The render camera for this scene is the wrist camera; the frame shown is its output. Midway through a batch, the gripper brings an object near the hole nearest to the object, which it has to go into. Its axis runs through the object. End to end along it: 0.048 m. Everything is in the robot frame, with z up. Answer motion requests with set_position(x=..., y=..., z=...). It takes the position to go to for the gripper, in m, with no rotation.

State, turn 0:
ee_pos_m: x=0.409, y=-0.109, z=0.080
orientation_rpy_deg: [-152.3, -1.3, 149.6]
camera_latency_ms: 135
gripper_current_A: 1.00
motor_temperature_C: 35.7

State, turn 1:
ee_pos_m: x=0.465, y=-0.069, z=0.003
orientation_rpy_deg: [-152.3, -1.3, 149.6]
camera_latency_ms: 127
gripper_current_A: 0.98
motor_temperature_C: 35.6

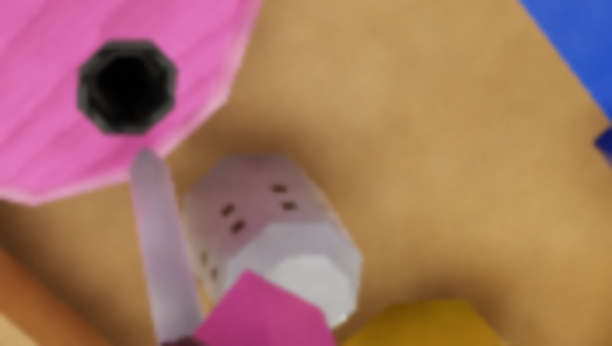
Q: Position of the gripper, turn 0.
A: x=0.409, y=-0.109, z=0.080
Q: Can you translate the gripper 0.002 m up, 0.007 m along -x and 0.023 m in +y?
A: set_position(x=0.458, y=-0.046, z=0.005)
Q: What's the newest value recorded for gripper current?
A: 0.98 A
